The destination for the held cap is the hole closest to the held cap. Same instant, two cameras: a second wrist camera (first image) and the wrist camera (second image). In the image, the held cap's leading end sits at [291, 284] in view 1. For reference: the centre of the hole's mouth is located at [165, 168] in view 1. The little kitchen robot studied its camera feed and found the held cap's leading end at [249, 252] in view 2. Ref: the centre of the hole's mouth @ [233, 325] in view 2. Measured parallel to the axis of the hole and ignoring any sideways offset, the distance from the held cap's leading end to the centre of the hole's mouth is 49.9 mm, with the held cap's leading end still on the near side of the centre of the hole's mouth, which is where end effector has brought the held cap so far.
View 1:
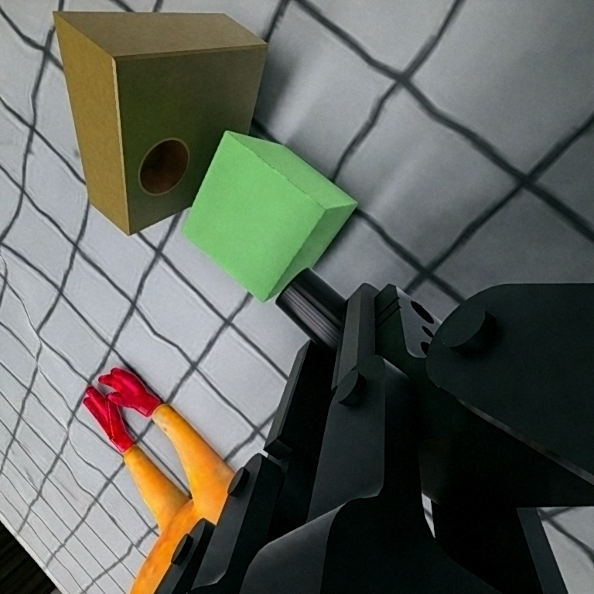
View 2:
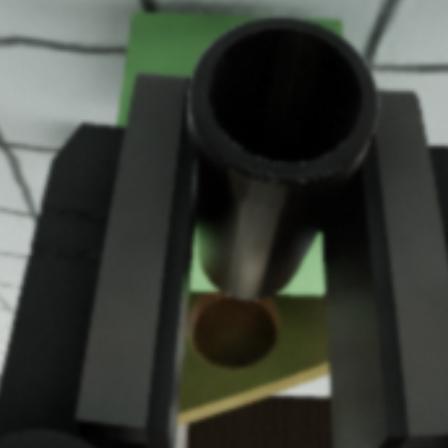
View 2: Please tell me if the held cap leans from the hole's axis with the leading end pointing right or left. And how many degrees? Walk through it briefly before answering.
Leading end at [249, 252]
30 mm back along its center line: [270, 159]
If it were straight, that would be at [247, 160]
The difference has a component of 22.9 px right
At about 10.23 px/mm, that's 22.9 / 10.23 = 2.2 mm
Its back end leans asin(2.2 / 30) = 4° that way, so its leading end points left
Final answer: left, 4 deg
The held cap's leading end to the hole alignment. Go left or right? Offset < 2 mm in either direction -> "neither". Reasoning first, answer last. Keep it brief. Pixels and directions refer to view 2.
Leading end at [249, 252], hole at [233, 325]
Gap along the axis ≈ 49.9 mm
Pushed straight in, it lands at [251, 328]
Its miss has a component of 17.6 px right
Scale that way ≈ 5.27 px/mm
Offset = 17.6 / 5.27 = 3.3 mm
Final answer: left
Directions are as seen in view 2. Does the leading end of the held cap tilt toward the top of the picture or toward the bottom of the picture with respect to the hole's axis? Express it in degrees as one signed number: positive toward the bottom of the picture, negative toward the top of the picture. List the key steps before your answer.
Leading end at [249, 252]
30 mm back along its center line: [270, 159]
If it were straight, that would be at [247, 160]
The difference has a component of 2.0 px toward the top of the picture
At about 9.27 px/mm, that's 2.0 / 9.27 = 0.2 mm
Its back end leans asin(0.2 / 30) = 0° that way
Final answer: 0
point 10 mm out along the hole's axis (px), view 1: [190, 188]
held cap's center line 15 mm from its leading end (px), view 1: [332, 322]
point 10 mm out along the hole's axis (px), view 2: [232, 314]
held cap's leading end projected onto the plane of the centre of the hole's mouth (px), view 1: [160, 178]
